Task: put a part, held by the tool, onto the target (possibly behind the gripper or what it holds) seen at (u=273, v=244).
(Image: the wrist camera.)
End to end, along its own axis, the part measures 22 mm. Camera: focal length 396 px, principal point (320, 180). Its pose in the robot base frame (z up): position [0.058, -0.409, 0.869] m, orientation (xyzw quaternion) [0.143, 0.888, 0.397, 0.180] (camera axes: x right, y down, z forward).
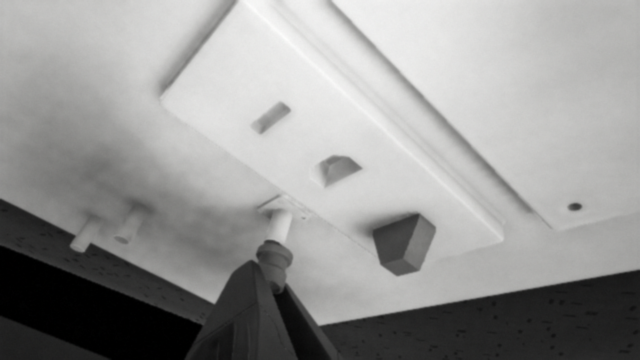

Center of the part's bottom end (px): (275, 252)
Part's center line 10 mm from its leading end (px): (269, 274)
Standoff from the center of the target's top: 2.0 mm
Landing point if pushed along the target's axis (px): (277, 248)
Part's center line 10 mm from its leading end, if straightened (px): (268, 274)

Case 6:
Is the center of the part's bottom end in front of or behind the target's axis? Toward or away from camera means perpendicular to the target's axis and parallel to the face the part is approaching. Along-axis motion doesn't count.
Behind

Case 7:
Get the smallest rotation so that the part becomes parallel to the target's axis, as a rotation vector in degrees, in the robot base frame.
[0, 2, 0]

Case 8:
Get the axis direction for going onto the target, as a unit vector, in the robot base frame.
[0.00, 0.00, -1.00]

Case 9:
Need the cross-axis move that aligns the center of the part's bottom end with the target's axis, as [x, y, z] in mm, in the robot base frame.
[0.4, -2.6, 0.0]
